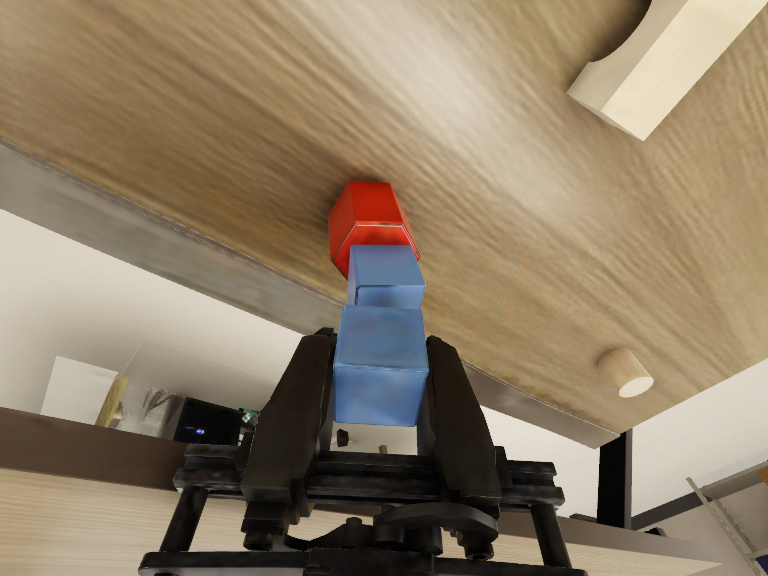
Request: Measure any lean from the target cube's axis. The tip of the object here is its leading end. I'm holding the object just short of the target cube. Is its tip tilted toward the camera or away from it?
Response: Away from the camera.

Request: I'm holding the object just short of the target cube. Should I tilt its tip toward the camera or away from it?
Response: Toward the camera.

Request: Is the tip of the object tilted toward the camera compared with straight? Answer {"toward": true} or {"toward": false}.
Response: {"toward": false}

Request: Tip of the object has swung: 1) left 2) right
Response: 2

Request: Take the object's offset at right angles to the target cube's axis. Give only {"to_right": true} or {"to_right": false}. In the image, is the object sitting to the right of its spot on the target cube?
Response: {"to_right": false}

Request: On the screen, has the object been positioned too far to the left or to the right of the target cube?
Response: It has been positioned too far to the left.

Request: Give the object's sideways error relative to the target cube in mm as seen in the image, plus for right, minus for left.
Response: -5 mm
